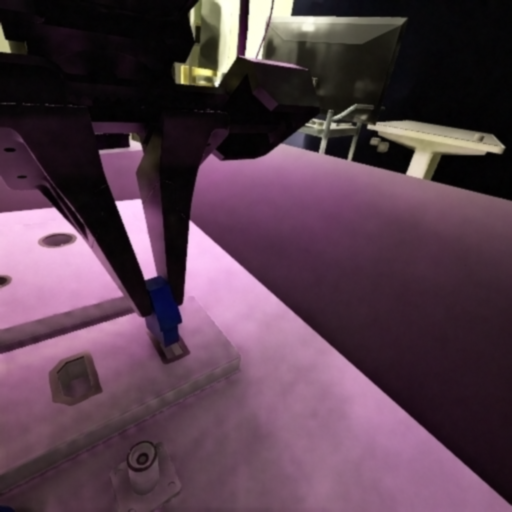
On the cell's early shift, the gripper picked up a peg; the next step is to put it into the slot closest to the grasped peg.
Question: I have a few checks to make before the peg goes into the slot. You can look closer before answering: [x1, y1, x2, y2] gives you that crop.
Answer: [120, 250, 260, 390]
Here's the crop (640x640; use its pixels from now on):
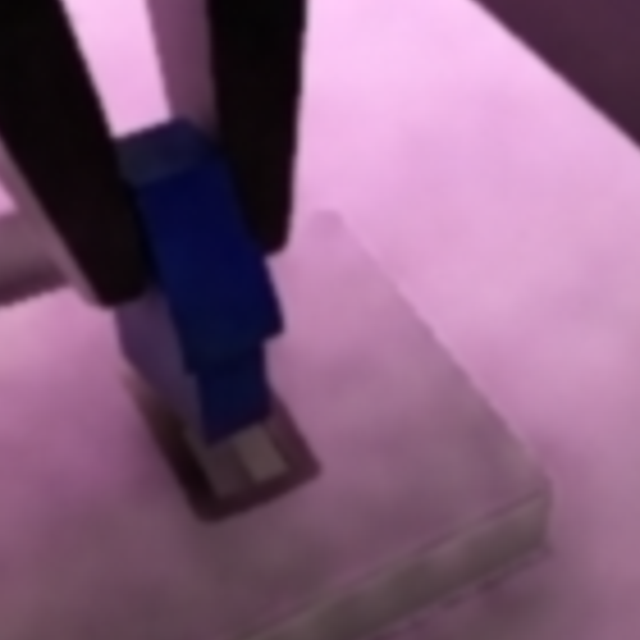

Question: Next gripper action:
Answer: Swing the peg's top 5° to the right and 8° toward the viewer, pivoting on its bottom. Twist it 6° clockwise, as seen from its top. Shift the peg 2.0 mm to the right and 1.1 mm away from the viewer. Then slide it straight in.

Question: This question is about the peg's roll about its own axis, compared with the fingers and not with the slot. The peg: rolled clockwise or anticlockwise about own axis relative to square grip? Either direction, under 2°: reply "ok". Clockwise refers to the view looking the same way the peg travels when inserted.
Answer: anticlockwise

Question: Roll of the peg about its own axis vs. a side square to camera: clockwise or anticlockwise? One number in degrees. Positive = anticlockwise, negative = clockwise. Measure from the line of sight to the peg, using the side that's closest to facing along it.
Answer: 21
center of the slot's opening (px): [216, 416]
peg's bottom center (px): [194, 384]
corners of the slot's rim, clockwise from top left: [145, 367], [215, 342], [293, 468], [217, 500]
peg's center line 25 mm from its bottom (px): [160, 157]
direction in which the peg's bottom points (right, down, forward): [-0.01, 0.92, 0.40]
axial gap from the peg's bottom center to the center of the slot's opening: 5.7 mm
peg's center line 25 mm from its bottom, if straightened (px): [185, 177]
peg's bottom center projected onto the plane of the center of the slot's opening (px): [196, 426]
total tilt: 10°
